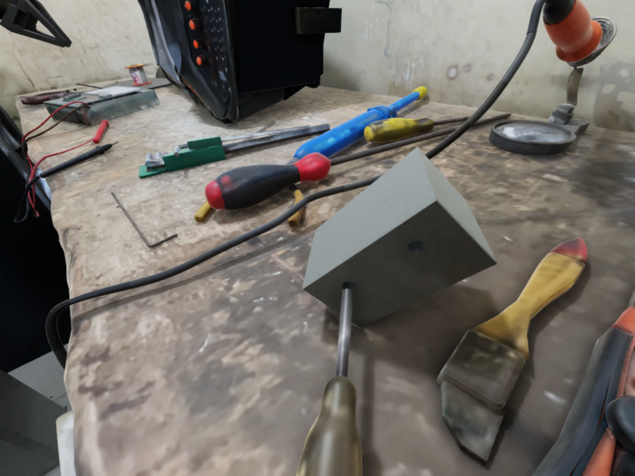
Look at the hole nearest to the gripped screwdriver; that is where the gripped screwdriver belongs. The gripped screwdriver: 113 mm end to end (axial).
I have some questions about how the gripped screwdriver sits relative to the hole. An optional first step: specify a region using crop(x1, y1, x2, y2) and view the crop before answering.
crop(290, 260, 390, 360)
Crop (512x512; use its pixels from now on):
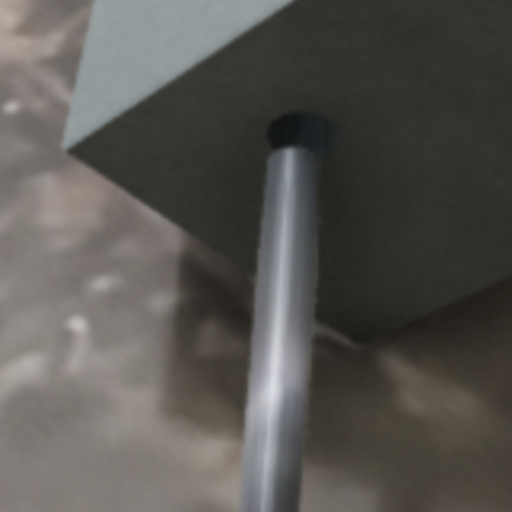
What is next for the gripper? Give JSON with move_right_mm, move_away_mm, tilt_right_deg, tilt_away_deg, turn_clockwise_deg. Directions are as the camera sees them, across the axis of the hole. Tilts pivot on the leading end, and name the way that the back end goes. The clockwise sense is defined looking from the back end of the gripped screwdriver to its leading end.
{"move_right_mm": 0.7, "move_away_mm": 0.6, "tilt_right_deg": 0, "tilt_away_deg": -5, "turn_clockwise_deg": 0}
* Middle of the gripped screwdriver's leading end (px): (294, 155)
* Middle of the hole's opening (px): (303, 135)
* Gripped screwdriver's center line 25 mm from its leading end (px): (277, 433)
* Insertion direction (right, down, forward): [0.13, -0.64, 0.76]
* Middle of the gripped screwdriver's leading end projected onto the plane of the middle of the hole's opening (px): (295, 131)
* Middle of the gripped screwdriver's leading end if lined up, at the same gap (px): (301, 159)
